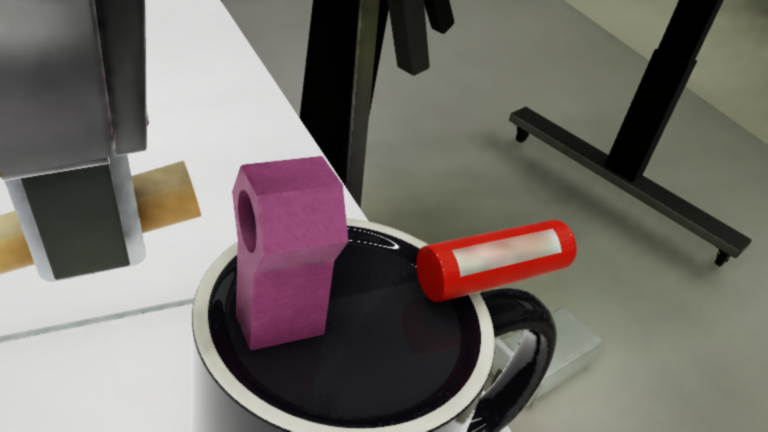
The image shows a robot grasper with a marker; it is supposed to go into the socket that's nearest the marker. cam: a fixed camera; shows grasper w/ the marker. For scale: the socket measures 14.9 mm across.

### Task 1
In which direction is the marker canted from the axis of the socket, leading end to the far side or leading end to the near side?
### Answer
near side
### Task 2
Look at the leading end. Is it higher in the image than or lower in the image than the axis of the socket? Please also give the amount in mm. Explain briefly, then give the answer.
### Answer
Leading end at [192, 188], socket at [247, 221]
Gap along the axis ≈ 11.5 mm
Pushed straight in, it lands at [242, 182]
Its miss has a component of 39.0 px toward the top of the picture
Scale that way ≈ 4.33 px/mm
Offset = 39.0 / 4.33 = 9.0 mm
Final answer: higher, 9.0 mm
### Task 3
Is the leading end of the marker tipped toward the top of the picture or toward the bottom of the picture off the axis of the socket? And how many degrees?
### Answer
up, 10°
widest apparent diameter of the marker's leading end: 59 px
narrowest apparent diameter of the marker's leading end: 2 px
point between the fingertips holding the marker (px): [88, 240]
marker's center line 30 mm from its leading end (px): [53, 229]
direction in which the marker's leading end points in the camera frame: [0.91, -0.30, 0.27]
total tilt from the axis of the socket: 13°
